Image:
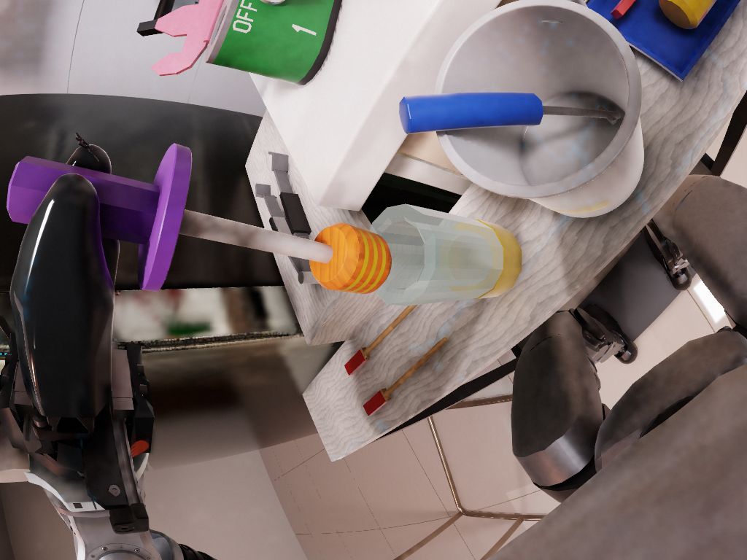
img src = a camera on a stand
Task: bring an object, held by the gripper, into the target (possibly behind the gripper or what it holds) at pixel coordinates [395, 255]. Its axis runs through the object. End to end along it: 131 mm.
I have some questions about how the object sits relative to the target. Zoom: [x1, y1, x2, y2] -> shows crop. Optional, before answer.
[50, 30, 440, 420]
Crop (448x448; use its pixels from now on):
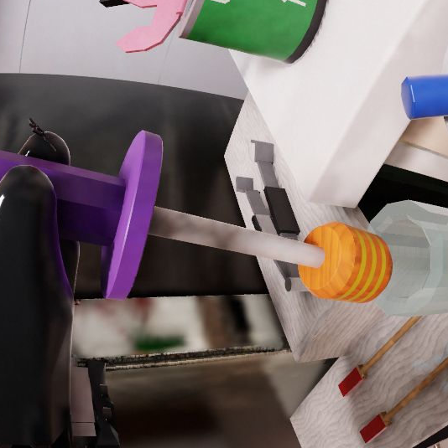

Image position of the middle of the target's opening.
(397, 258)

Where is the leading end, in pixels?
(370, 269)

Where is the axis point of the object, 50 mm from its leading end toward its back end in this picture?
(254, 242)

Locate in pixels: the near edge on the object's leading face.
(394, 271)

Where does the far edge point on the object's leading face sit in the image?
(348, 268)

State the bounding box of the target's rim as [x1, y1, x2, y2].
[369, 215, 430, 301]

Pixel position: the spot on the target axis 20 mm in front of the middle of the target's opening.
(357, 256)

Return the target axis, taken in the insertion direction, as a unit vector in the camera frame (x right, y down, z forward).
[0.76, -0.02, 0.65]

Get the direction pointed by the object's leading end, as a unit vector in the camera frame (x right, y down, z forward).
[0.65, 0.12, 0.75]

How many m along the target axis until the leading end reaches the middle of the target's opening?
0.014 m

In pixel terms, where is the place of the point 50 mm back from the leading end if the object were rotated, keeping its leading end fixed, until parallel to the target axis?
(242, 268)

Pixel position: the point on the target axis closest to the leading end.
(371, 257)

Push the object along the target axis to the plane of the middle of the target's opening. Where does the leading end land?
(396, 270)

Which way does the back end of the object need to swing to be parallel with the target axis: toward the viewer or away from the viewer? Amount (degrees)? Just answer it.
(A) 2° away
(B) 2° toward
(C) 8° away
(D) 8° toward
C

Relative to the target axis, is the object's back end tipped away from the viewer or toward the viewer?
Toward

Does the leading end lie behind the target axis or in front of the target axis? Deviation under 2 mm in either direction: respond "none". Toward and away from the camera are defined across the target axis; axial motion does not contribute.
none

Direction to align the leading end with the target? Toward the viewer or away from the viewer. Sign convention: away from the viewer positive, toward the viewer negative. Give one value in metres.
0.000

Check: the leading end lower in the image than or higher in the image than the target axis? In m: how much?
Lower, 0.005 m

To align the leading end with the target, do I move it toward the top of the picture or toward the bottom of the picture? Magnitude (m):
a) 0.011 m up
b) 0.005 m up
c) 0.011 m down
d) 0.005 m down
b

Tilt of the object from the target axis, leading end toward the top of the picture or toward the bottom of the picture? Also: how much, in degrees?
Down, 8°
